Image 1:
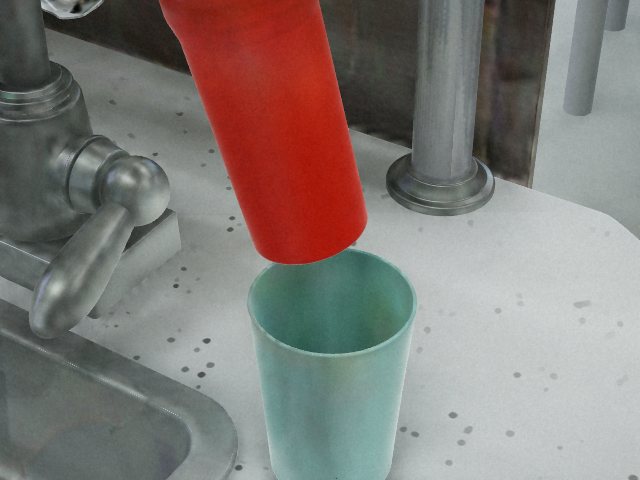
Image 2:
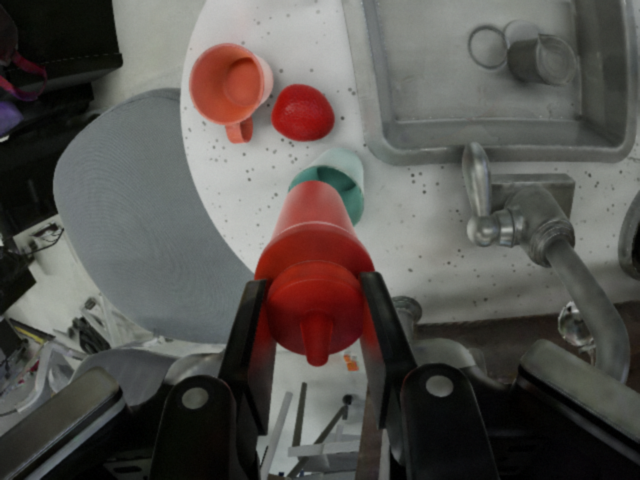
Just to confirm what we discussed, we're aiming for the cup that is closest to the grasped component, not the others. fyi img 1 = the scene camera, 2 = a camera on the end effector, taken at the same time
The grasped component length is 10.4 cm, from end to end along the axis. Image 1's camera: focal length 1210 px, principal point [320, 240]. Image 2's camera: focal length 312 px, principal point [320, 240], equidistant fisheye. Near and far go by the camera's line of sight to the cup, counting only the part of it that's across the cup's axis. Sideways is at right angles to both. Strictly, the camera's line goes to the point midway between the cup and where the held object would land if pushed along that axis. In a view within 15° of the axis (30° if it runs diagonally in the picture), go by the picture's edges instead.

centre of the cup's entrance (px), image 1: [332, 298]
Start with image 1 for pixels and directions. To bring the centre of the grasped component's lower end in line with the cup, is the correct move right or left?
right
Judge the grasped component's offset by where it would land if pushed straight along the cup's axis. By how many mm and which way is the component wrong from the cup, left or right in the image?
5.6 mm left
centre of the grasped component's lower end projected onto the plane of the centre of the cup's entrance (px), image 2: [323, 188]
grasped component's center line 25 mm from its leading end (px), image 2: [313, 227]
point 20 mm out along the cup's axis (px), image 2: [318, 217]
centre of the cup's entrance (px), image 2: [324, 203]
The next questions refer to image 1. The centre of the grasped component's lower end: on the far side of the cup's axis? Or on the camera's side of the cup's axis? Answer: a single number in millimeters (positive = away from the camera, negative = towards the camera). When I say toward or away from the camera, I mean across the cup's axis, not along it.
-7.4
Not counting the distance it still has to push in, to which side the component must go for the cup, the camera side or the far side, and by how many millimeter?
To the far side, 7.4 mm.
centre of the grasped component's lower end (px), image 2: [313, 209]
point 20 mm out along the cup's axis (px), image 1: [332, 242]
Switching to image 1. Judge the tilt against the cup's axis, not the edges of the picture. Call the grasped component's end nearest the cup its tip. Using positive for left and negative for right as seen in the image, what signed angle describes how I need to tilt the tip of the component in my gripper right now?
14°
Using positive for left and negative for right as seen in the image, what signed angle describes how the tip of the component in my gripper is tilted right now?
-14°
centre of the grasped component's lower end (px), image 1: [311, 232]
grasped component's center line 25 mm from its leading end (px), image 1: [288, 152]
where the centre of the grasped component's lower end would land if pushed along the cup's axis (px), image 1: [312, 315]
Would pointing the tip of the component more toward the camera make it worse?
Yes
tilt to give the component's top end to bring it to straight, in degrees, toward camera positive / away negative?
+4°
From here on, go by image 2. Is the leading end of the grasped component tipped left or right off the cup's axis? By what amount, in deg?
9° left
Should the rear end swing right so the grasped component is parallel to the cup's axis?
no
